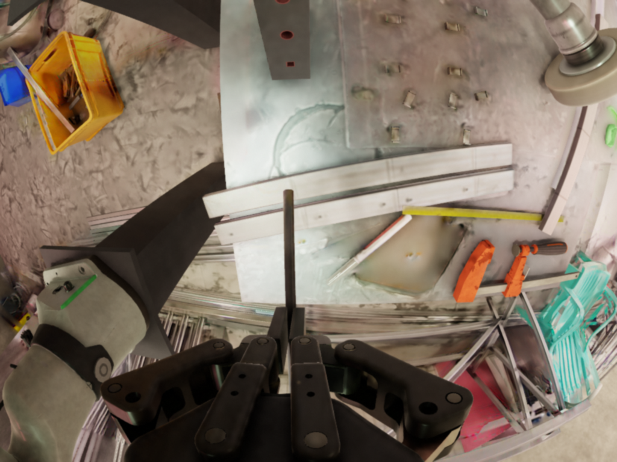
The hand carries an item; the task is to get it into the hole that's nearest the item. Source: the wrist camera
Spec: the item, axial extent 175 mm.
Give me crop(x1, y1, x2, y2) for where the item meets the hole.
crop(130, 0, 410, 280)
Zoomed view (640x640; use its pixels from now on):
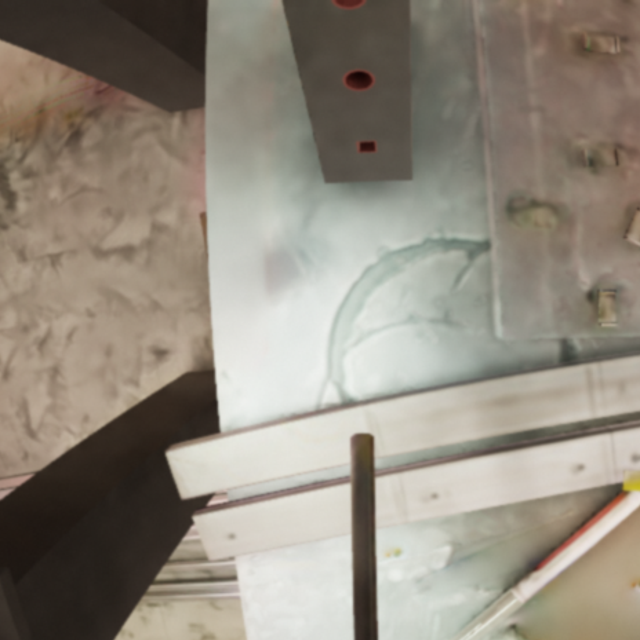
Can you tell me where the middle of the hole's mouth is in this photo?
(358, 80)
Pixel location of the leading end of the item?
(362, 434)
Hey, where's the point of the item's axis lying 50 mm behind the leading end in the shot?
(365, 634)
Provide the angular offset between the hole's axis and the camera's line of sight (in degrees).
45°
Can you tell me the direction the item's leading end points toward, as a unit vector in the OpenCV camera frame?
[-0.02, -1.00, 0.05]
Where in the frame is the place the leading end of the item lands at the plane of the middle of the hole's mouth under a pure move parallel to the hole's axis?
(367, 96)
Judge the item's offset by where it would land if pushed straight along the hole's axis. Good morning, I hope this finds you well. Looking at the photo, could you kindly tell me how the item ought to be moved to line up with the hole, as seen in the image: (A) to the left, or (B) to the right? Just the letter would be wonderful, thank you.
A
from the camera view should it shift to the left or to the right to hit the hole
to the left
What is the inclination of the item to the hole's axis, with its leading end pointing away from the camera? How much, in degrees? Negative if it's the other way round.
-1
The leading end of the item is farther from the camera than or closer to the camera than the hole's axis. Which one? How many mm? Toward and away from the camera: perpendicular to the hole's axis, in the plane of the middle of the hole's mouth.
Farther, 7.6 mm
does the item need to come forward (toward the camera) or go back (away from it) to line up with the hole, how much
forward, 7.6 mm
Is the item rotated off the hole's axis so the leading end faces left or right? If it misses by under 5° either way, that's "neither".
neither
